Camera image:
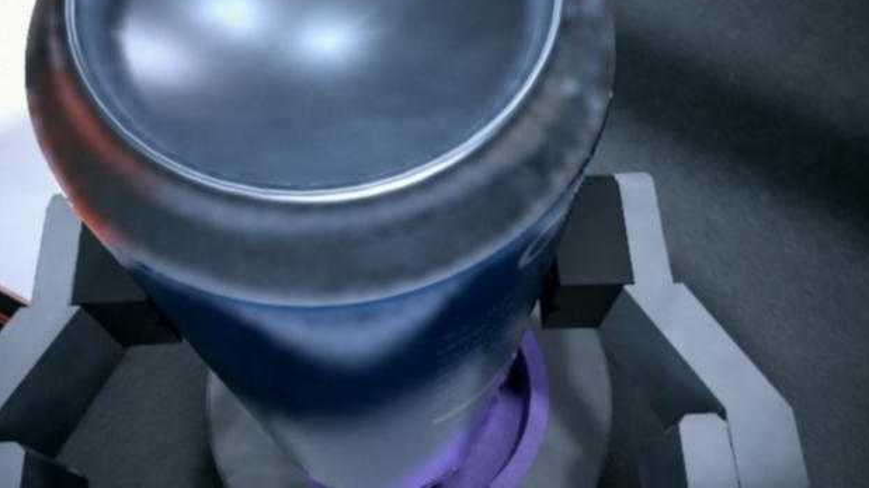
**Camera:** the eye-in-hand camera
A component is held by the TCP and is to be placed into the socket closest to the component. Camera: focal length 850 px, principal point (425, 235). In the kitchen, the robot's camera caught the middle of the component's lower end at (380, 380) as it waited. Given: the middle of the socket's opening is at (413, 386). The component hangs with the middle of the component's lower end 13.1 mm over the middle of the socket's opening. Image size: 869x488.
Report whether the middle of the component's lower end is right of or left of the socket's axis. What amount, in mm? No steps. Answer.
8.6 mm left
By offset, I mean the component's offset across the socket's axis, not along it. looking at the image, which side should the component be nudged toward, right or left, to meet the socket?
right
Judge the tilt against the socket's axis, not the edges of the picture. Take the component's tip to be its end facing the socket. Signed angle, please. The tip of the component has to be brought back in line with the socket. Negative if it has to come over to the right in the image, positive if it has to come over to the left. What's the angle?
5°
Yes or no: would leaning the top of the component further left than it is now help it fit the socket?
no
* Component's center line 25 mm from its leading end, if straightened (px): (386, 351)
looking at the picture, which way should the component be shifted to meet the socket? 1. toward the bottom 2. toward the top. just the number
2
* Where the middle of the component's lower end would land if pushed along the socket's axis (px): (378, 392)
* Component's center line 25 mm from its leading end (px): (375, 349)
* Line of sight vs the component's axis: 14 deg
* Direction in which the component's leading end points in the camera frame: [-0.01, 0.40, 0.92]
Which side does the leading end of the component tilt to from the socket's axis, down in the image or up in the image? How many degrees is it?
1 deg down
